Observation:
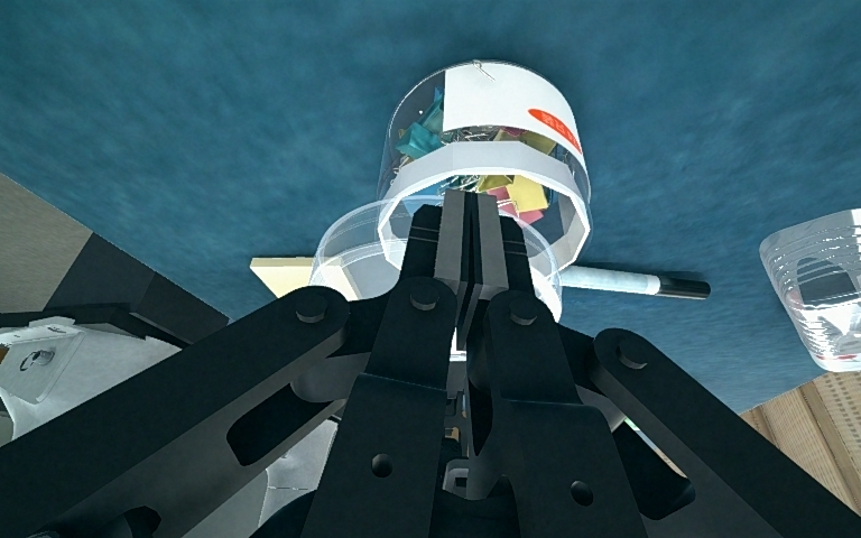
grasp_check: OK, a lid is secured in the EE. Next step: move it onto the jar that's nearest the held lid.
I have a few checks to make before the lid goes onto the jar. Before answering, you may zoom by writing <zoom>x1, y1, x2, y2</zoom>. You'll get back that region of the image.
<zoom>200, 0, 680, 480</zoom>
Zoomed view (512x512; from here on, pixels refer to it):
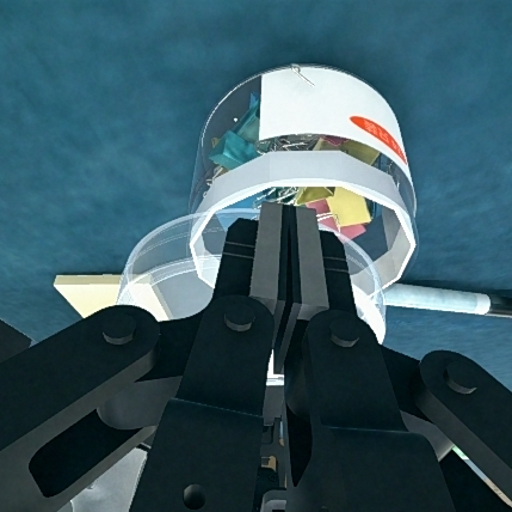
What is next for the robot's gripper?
Tilt the lid's tail end 2° away from the viewer, pivoting on its leading end. Shift the lid 19 mm to the right. Then push it straight on.
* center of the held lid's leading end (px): (251, 296)
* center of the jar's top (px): (298, 262)
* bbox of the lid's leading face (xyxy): [126, 207, 381, 350]
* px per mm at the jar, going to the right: 2.4
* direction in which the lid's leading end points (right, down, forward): [0.08, -0.83, 0.56]
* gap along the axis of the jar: 17 mm
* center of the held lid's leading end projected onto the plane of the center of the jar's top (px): (253, 263)
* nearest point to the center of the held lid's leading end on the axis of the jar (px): (299, 296)
